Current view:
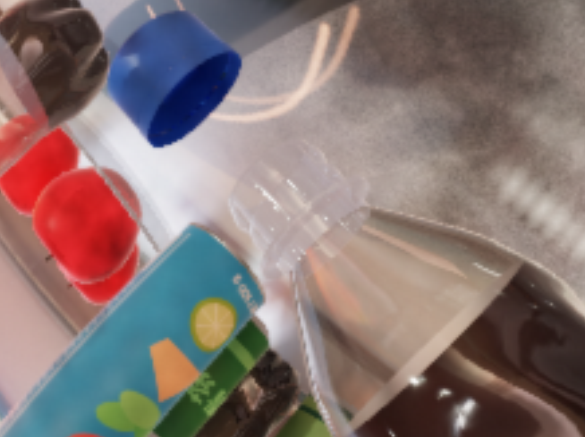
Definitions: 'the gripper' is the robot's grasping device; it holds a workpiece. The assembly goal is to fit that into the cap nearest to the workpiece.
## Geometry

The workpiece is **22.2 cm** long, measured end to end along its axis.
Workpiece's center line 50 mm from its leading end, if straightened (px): (416, 317)
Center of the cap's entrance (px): (185, 90)
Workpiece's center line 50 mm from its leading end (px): (411, 330)
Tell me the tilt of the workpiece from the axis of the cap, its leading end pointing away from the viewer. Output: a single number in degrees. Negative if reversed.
+14
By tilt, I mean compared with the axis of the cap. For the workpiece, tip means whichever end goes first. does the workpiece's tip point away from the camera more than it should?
yes
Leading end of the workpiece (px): (268, 177)
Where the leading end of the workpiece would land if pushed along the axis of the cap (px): (186, 94)
